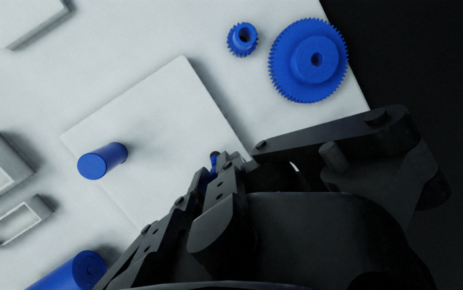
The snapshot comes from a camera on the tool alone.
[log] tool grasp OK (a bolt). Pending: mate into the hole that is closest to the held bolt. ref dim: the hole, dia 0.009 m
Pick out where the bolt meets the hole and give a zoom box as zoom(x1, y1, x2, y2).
zoom(170, 140, 270, 240)
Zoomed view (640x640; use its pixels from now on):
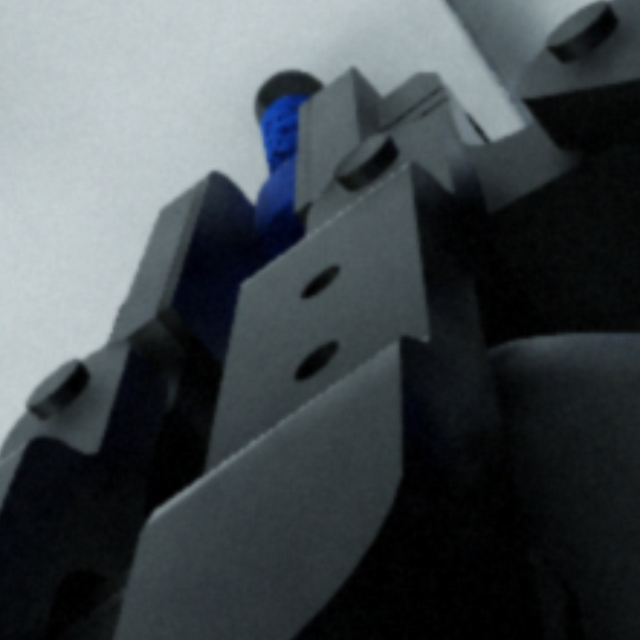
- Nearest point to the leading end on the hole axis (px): (296, 120)
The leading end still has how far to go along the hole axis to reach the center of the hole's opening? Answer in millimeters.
Unclear from nearly end-on: probably 0 to 9 mm. A look from the side would settle it.
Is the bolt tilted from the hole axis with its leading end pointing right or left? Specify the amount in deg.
Hard to tell from this view: somewhere between 9° left and 26° right. I'd look again from closer, or from another side.
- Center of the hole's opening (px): (293, 107)
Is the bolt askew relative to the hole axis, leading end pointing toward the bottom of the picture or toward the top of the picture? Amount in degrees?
Unclear from this view: probably between 42° up and 6° up. A closer look or another angle would help.
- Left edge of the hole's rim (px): (255, 108)
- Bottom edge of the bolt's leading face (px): (295, 155)
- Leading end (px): (295, 123)
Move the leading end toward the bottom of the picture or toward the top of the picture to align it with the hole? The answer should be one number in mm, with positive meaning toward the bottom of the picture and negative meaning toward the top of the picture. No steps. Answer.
-0.4
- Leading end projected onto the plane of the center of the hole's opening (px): (292, 110)
